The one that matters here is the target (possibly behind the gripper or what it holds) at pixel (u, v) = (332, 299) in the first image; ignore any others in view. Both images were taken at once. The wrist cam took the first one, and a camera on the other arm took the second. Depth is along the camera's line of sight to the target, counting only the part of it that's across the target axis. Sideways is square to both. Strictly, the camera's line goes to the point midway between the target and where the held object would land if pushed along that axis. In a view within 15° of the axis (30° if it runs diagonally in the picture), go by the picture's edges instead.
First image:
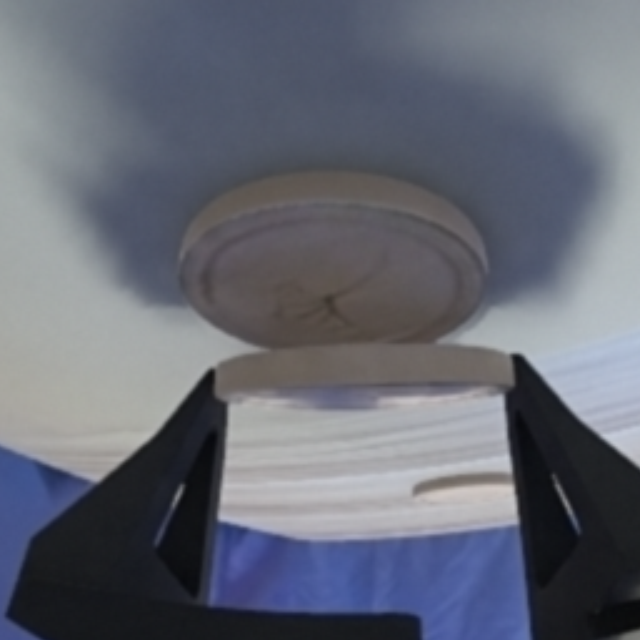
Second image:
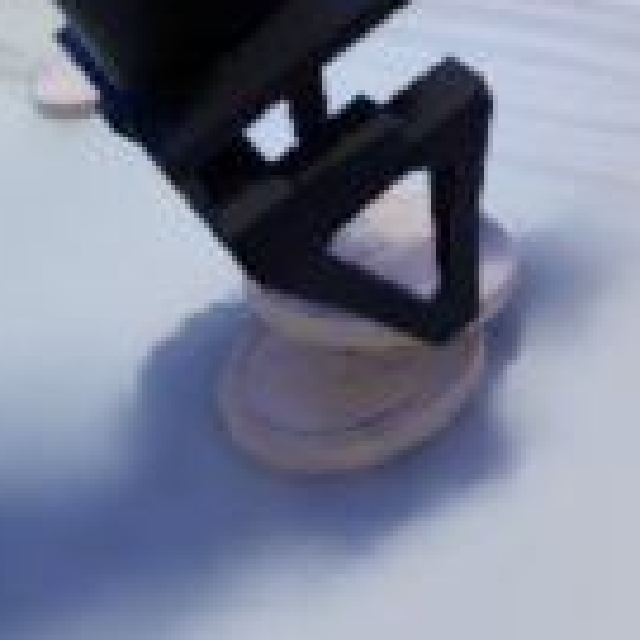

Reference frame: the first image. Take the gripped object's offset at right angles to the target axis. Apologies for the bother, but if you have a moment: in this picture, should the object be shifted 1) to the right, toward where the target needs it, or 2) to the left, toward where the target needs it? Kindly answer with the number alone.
2
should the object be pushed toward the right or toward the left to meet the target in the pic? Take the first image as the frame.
toward the left
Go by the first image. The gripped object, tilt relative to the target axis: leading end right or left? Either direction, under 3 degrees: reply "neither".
neither
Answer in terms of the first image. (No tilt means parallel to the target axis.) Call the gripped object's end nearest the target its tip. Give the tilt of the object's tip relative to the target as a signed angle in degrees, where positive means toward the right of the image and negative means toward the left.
-2°
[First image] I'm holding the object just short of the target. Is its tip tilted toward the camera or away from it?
Toward the camera.
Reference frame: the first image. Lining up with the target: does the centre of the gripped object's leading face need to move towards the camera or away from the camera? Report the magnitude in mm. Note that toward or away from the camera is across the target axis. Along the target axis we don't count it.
18 mm towards
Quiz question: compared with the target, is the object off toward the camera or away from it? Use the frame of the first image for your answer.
Away from it
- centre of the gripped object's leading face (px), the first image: [363, 368]
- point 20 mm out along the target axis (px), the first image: [329, 372]
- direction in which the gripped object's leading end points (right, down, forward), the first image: [0.00, -0.90, 0.44]
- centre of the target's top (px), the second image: [345, 350]
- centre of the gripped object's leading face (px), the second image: [379, 277]
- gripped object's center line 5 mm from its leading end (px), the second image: [379, 262]
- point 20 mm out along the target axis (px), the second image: [328, 296]
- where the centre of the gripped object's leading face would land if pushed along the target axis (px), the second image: [387, 308]
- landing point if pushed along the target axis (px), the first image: [364, 330]
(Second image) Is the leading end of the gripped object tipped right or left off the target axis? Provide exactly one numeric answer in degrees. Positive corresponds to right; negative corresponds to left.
-14
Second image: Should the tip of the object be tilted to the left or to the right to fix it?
The tip should be tilted to the right.
